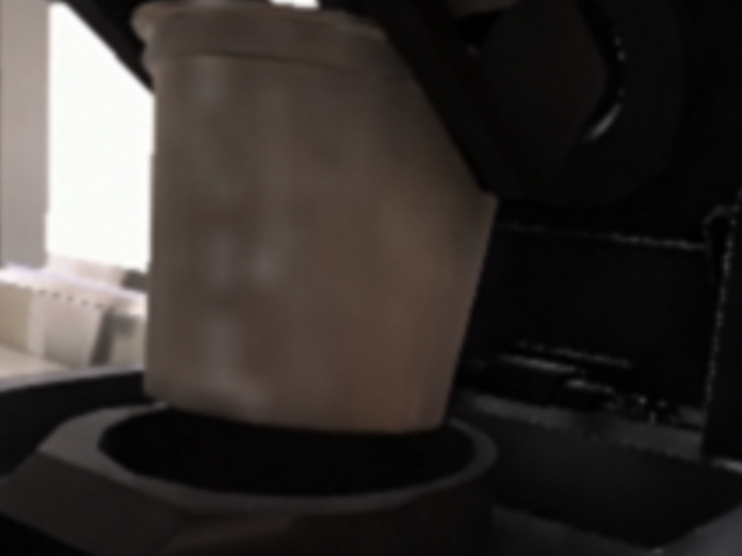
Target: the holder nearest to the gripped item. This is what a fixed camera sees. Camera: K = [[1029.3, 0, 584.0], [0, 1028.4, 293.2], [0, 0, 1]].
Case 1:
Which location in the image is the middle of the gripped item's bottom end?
(298, 409)
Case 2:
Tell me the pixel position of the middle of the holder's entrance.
(296, 442)
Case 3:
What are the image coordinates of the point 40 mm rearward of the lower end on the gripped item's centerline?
(343, 99)
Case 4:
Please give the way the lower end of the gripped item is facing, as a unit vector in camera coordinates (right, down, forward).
[-0.14, 0.99, -0.02]
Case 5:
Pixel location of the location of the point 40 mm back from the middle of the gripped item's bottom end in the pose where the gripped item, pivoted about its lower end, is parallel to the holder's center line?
(311, 90)
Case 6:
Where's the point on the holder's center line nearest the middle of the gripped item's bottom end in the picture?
(297, 410)
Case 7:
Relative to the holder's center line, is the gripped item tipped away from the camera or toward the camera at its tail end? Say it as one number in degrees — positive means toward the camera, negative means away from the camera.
-6
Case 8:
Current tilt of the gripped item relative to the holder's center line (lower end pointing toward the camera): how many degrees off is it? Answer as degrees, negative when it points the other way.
6
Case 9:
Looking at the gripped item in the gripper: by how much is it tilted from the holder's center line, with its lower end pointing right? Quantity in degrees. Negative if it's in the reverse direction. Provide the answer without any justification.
-6
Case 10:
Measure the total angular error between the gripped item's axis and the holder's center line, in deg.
8 degrees
